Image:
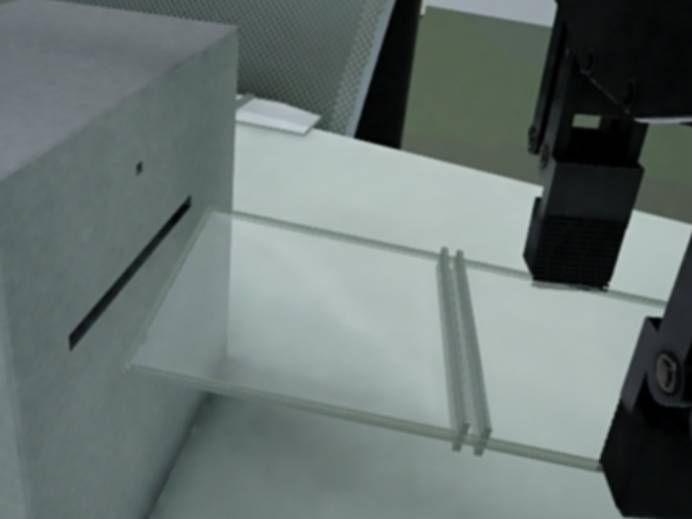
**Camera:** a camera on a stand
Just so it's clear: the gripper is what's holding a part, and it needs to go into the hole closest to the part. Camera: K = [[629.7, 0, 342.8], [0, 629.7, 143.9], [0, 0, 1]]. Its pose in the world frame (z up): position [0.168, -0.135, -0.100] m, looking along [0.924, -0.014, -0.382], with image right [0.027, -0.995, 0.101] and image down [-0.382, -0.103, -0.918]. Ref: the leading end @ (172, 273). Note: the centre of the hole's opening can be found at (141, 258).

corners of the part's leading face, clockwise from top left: (208, 205), (207, 210), (119, 372), (119, 365)
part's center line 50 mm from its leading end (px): (435, 328)
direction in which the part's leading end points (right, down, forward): [-0.98, -0.21, -0.01]
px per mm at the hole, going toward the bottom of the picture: 5.3
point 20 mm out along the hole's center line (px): (241, 276)
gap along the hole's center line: 7.7 mm
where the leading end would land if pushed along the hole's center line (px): (133, 266)
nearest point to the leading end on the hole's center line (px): (179, 265)
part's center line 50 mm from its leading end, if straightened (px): (441, 322)
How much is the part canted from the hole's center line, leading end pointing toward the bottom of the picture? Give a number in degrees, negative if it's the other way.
-2
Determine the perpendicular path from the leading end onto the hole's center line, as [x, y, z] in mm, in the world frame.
[3.5, -0.5, -0.6]
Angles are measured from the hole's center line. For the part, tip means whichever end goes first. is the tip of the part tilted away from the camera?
no
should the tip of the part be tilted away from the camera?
yes
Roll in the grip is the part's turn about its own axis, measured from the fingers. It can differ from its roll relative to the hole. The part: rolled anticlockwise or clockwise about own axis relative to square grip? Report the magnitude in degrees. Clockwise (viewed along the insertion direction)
anticlockwise, 1 degree
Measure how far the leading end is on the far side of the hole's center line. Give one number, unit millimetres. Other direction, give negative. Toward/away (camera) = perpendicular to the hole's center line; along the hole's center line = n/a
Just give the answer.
-3.2
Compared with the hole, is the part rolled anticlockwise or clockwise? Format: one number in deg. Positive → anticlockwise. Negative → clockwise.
2
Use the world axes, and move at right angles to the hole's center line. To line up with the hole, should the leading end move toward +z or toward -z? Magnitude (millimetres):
-z, 0.6 mm
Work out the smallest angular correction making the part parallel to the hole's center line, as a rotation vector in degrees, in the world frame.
[-5, 1, -5]
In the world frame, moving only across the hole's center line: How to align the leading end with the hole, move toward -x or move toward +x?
+x
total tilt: 7 degrees
